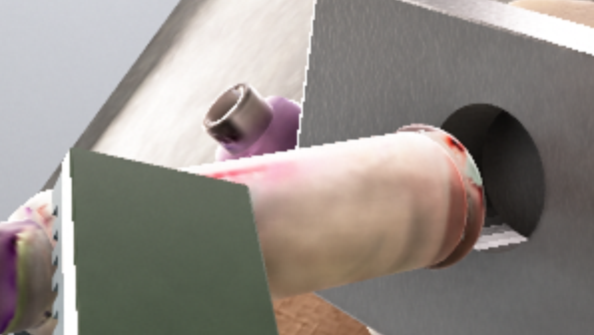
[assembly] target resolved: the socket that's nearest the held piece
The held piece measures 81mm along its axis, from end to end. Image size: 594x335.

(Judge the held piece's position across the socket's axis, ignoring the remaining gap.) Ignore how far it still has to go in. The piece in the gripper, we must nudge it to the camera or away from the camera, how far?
Away from the camera, 0.9 mm.
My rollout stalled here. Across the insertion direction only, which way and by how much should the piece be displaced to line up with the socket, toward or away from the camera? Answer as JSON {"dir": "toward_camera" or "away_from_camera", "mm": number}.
{"dir": "away_from_camera", "mm": 0.9}
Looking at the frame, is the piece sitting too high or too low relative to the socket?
Too low
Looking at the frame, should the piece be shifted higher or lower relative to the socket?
Higher
